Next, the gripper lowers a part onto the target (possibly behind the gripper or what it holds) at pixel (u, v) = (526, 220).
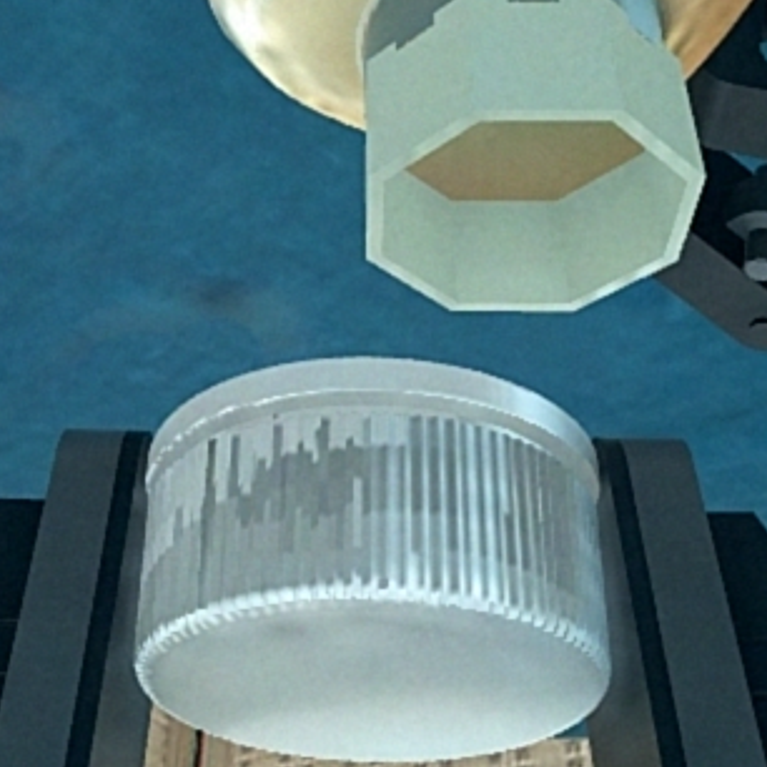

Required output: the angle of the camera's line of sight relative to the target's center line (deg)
52
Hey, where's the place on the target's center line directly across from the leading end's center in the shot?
[549, 450]
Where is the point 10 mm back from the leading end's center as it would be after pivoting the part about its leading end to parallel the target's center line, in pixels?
[370, 592]
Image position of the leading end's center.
[369, 476]
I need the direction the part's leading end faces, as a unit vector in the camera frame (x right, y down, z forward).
[0.04, -0.78, 0.63]
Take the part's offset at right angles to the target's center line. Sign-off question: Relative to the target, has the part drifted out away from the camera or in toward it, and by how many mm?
Out away from the camera, 3.5 mm
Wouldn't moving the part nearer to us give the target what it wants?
Yes
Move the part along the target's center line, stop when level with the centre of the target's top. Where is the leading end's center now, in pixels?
[369, 252]
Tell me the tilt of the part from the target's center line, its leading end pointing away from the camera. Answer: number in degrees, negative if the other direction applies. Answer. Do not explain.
1
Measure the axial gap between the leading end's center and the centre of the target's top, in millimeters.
23.2
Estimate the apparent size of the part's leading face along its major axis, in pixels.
449
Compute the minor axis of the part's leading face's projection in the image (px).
213
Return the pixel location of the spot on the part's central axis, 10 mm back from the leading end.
[369, 592]
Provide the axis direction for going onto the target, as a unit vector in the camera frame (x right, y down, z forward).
[0.04, -0.79, 0.62]
